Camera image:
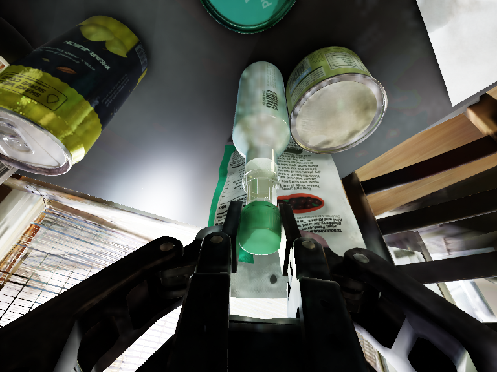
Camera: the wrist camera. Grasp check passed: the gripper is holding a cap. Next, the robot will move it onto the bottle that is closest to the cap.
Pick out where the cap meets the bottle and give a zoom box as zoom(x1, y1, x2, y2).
zoom(200, 170, 300, 270)
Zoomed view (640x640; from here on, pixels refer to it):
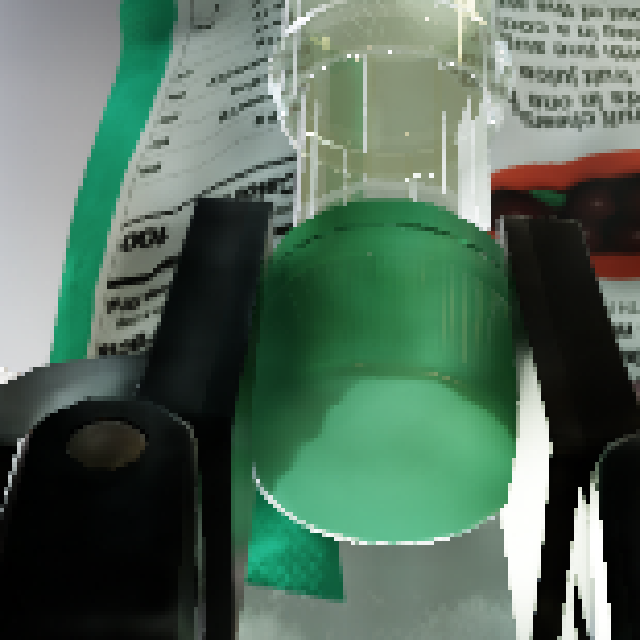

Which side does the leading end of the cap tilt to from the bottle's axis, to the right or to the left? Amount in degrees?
1° right

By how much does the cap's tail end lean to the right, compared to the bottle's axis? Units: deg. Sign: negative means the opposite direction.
-1

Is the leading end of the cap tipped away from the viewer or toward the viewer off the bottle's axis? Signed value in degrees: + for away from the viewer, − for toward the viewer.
+16

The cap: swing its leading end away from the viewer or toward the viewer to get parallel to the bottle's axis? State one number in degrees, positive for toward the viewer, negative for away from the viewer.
+16

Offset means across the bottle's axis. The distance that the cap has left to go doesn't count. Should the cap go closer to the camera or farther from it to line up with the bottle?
Farther

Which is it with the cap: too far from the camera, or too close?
Too close to the camera, 1.6 mm.

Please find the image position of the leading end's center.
[389, 294]

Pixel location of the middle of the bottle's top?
[390, 234]

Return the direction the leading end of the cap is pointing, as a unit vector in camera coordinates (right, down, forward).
[0.07, -0.60, 0.80]

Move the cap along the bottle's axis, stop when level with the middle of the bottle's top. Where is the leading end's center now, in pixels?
[389, 225]

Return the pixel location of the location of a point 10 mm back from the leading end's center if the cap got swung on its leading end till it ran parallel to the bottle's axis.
[389, 391]
